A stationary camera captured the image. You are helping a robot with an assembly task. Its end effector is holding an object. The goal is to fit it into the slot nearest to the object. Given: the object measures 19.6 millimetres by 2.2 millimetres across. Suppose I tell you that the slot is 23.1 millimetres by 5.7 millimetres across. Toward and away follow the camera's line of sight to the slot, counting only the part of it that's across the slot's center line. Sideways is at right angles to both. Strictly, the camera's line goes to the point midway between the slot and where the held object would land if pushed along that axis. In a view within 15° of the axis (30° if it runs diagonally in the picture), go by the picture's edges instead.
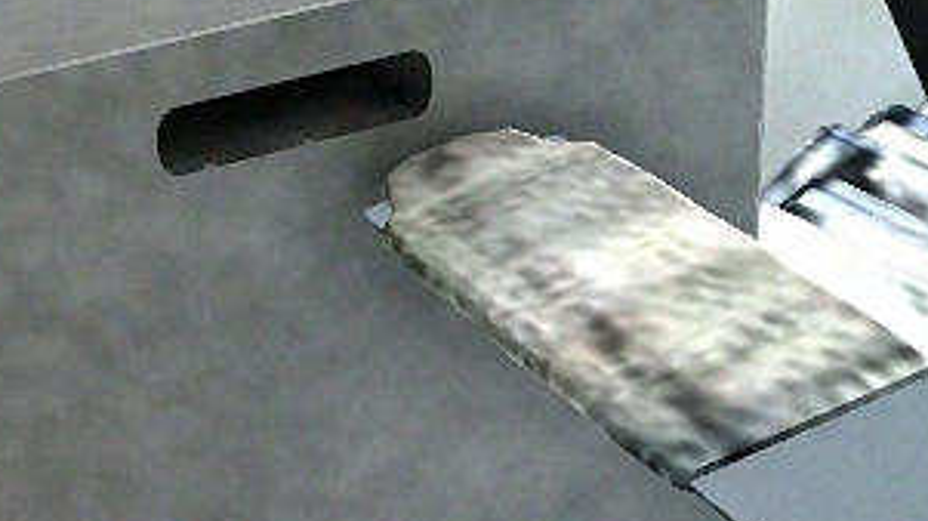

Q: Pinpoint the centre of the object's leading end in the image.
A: (439, 156)

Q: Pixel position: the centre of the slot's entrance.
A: (297, 112)

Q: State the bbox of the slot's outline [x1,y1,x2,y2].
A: [156, 52, 433, 173]

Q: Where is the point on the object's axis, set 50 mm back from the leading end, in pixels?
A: (889, 483)

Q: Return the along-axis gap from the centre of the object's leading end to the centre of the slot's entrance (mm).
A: 0 mm

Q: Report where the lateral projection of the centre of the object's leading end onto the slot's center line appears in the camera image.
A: (299, 114)

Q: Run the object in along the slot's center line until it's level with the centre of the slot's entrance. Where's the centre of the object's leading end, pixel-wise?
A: (436, 154)

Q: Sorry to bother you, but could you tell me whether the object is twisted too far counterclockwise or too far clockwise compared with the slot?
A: Counterclockwise

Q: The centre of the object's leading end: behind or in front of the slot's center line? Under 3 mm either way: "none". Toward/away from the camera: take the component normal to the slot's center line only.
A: Behind

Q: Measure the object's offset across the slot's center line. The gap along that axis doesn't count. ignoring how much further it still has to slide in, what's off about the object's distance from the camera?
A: it's too far
